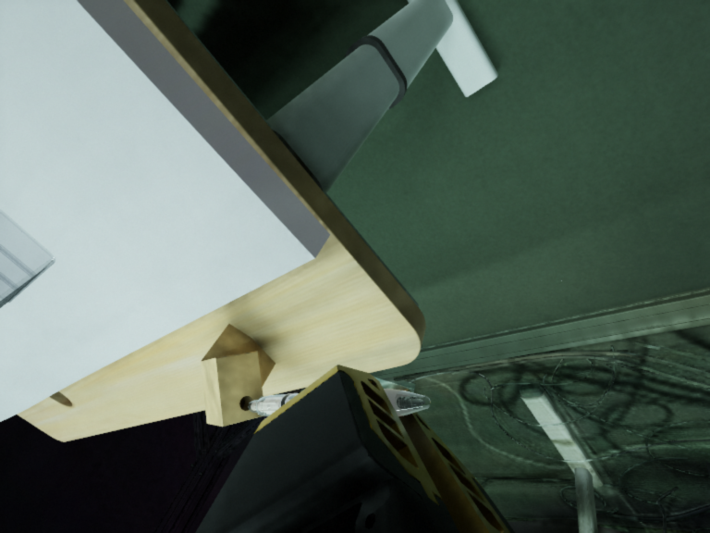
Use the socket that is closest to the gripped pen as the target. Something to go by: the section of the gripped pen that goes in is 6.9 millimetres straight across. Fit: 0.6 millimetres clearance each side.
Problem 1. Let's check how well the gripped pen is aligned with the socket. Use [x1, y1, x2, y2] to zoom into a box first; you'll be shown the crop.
[210, 360, 310, 460]
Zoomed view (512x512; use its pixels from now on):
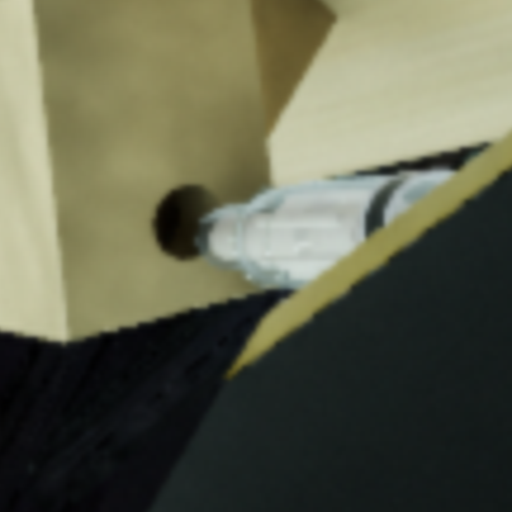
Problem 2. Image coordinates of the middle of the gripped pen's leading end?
[222, 237]
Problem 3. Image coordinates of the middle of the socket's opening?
[188, 222]
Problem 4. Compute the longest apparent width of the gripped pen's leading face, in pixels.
62 px
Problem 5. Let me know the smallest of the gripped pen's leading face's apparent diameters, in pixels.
54 px
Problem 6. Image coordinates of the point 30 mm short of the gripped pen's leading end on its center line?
[327, 234]
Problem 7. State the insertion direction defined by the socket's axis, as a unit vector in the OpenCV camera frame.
[-0.56, 0.25, 0.79]
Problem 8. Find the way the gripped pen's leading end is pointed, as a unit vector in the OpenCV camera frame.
[-0.56, 0.28, 0.78]
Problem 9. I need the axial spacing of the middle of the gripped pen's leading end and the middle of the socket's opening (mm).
1.1 mm
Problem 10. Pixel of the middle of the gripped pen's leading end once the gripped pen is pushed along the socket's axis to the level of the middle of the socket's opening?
[219, 237]
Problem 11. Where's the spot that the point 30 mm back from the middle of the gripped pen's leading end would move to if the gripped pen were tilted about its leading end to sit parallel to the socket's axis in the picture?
[328, 243]
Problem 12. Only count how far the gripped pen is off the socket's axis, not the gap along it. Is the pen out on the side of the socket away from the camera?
Yes
